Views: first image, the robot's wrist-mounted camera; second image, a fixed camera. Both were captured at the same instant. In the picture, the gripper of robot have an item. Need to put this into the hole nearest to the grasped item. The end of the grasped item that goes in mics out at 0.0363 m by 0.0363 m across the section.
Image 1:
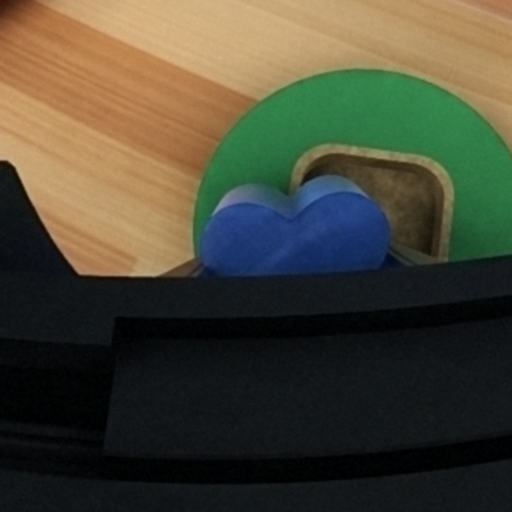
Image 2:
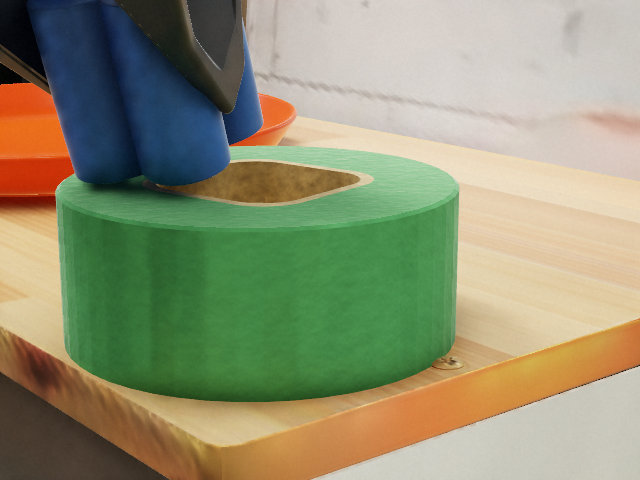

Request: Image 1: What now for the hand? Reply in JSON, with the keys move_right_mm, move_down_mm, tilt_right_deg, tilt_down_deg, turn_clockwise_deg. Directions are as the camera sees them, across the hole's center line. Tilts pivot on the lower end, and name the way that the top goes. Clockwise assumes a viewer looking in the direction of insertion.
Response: {"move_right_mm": 18.5, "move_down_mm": -7.0, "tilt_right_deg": 1, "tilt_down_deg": -17, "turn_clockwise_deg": 16}

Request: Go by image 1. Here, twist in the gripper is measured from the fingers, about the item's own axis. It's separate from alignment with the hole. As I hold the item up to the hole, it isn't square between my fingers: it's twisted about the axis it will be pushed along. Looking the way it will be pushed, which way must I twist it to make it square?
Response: Clockwise

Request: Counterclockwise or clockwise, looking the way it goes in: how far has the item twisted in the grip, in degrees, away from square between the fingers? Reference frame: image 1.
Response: counterclockwise, 3 degrees
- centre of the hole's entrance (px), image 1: [368, 227]
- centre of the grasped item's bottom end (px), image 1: [295, 252]
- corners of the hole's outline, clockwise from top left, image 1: [306, 147], [447, 167], [432, 307], [282, 288]
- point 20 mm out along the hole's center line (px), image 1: [380, 215]
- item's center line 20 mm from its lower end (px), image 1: [297, 268]
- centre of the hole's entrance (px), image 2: [259, 180]
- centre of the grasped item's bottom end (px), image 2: [170, 147]
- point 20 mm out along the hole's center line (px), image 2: [257, 90]
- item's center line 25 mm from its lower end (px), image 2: [144, 41]
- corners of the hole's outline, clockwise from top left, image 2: [137, 184], [250, 158], [377, 177], [269, 207]
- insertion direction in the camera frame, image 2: [0.00, 0.97, 0.25]
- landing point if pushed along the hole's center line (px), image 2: [171, 178]
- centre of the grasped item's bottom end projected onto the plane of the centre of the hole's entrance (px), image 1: [294, 255]
